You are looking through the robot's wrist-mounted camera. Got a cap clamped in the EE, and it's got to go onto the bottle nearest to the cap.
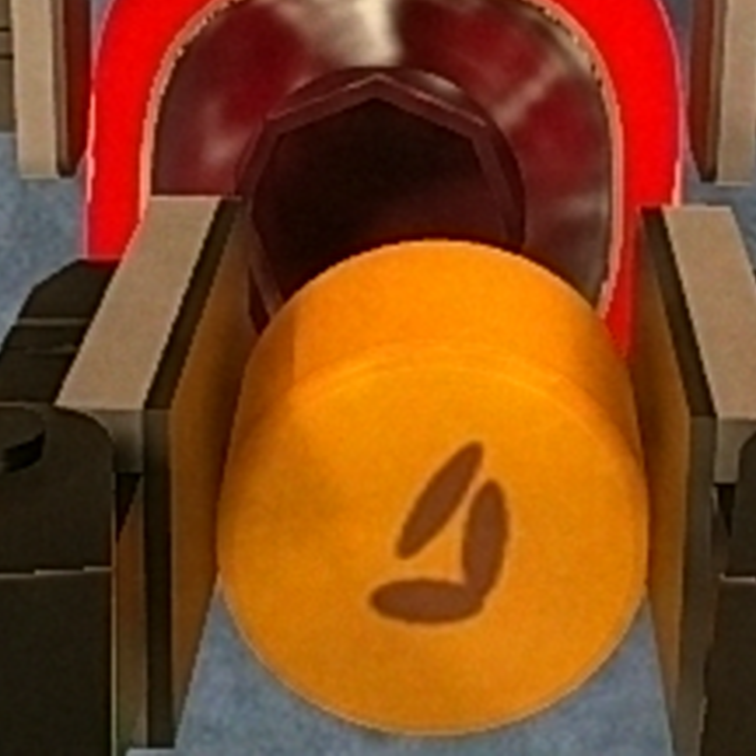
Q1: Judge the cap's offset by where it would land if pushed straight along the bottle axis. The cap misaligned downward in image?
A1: Yes
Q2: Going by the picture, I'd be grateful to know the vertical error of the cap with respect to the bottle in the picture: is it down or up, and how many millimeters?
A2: Down, 13.3 mm
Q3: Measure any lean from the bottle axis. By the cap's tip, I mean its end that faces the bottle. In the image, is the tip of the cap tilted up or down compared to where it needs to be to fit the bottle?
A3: up
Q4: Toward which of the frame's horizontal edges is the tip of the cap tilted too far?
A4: Toward the top edge
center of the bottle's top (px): x=372, y=233
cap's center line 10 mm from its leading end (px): x=435, y=492
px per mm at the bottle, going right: 12.3
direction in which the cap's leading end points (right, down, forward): [-0.03, -0.24, 0.97]
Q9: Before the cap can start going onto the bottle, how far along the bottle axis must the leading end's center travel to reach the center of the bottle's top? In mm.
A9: Hard to tell when looking along the axis: roughly 5 to 23 mm. A look from the side would help.
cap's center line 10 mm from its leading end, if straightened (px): x=437, y=452
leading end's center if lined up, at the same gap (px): x=368, y=249
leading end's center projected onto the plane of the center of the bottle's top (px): x=436, y=396
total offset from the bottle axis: 14.2 mm
